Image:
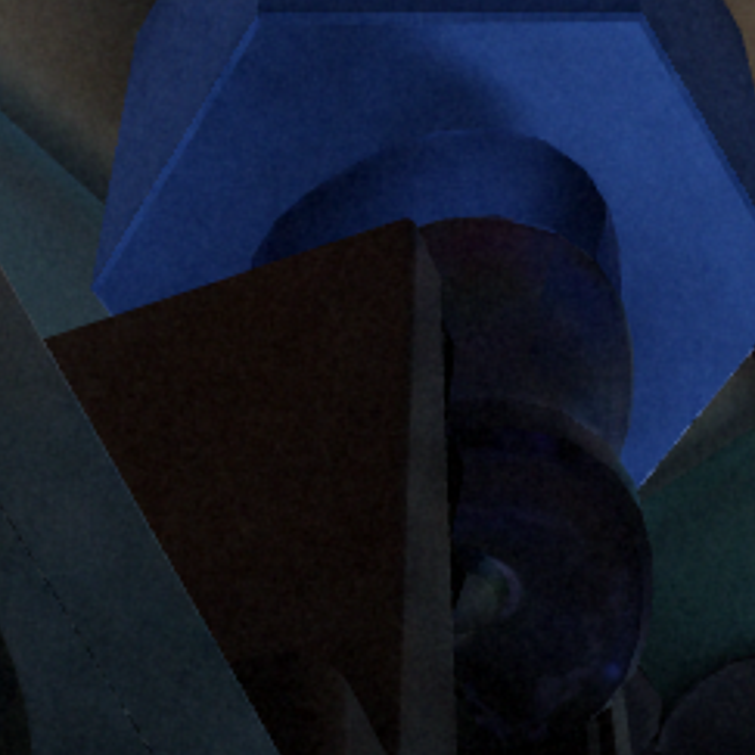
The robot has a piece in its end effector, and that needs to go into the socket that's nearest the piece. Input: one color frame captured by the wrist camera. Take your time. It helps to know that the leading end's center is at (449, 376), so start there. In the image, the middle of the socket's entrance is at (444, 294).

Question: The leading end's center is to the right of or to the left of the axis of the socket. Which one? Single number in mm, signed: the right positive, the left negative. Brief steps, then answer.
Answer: Leading end at (449, 376), socket at (444, 294)
Gap along the axis ≈ 11.8 mm
Pushed straight in, it lands at (446, 269)
Its miss has a component of 2.6 px to the right
Scale that way ≈ 15.41 px/mm
Offset = 2.6 / 15.41 = 0.2 mm
=> 0.2
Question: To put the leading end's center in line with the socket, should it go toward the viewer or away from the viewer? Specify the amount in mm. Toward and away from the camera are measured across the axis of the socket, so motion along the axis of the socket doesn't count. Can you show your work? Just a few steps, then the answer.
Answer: Leading end at (449, 376), socket at (444, 294)
Gap along the axis ≈ 11.8 mm
Pushed straight in, it lands at (446, 269)
Its miss has a component of 25.1 px toward the viewer
Scale that way ≈ 12.8 px/mm
Offset = 25.1 / 12.8 = 2.0 mm
=> Away, 2.0 mm
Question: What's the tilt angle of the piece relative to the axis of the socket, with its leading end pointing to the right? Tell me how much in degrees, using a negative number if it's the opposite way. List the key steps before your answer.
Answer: Leading end at (449, 376)
10 mm back along its center line: (451, 479)
If it were straight, that would be at (452, 478)
The difference has a component of 0.7 px to the left
At about 17.39 px/mm, that's 0.7 / 17.39 = 0.0 mm
Its back end leans asin(0.0 / 10) = 0° that way
=> 0
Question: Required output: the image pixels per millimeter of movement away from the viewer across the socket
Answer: 12.7
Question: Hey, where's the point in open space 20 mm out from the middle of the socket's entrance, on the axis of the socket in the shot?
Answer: (449, 485)
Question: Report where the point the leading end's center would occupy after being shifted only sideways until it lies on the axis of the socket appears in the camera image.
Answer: (447, 402)
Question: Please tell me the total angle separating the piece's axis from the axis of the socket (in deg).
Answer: 1 degree
